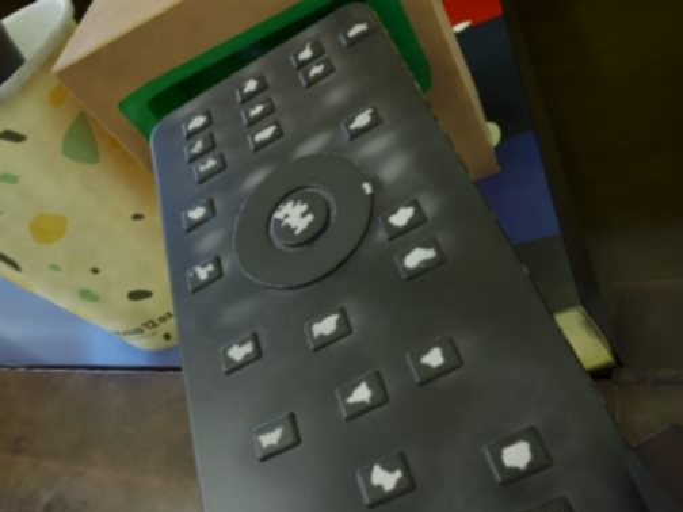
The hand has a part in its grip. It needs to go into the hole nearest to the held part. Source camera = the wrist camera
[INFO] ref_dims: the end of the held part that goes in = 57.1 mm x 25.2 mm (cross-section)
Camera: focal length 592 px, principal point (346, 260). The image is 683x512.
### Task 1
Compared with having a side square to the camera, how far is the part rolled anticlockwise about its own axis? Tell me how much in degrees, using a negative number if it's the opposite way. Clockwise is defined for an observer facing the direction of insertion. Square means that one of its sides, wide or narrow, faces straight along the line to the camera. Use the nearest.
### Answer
15
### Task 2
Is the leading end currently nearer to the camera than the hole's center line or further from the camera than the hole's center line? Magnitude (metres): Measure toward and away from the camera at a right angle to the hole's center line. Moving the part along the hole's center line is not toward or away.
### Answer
0.0046 m nearer
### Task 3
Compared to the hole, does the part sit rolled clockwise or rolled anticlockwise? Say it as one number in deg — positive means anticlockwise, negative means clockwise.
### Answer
-1
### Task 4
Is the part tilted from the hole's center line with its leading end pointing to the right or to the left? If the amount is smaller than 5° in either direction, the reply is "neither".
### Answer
left
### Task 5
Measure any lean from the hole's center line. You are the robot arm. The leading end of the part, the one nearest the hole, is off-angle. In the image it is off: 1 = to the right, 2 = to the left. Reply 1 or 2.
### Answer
2
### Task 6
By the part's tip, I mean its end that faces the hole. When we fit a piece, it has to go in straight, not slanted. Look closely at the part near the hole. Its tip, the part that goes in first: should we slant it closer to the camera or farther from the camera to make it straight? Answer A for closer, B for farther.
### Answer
B
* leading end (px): (276, 96)
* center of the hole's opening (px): (275, 95)
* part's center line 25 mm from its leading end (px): (301, 167)
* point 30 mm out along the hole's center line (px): (265, 174)
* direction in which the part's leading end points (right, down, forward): [-0.28, -0.77, 0.58]
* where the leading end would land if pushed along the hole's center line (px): (278, 80)
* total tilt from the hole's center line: 16°
